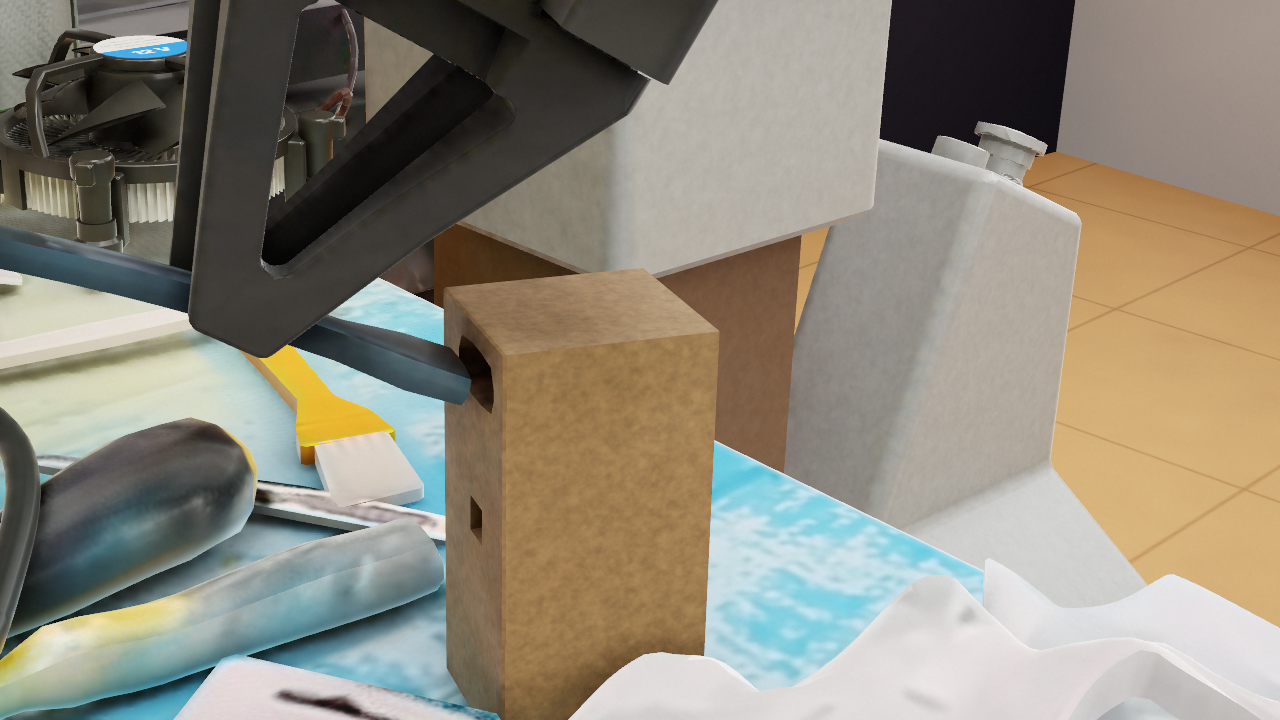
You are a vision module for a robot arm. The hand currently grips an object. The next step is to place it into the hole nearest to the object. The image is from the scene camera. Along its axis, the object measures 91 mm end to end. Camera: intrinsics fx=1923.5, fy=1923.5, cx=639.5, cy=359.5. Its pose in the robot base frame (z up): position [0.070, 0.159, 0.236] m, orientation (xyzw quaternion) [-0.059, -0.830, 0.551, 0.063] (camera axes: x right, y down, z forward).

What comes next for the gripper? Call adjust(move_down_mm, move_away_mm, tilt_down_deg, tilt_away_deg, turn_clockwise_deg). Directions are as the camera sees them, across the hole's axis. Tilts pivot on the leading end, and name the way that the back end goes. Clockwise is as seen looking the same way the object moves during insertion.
adjust(-0.2, 0.4, 21, 4, 0)

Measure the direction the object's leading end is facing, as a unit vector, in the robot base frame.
[-0.93, -0.12, -0.35]

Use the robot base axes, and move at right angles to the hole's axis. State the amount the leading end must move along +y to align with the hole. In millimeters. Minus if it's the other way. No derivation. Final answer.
0

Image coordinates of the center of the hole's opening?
[475, 372]

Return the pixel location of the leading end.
[457, 376]

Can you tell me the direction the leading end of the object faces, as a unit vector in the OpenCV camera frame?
[0.88, 0.25, 0.40]

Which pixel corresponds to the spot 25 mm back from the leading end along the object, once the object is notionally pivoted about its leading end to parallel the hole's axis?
[314, 392]

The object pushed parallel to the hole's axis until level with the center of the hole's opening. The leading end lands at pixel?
[476, 374]
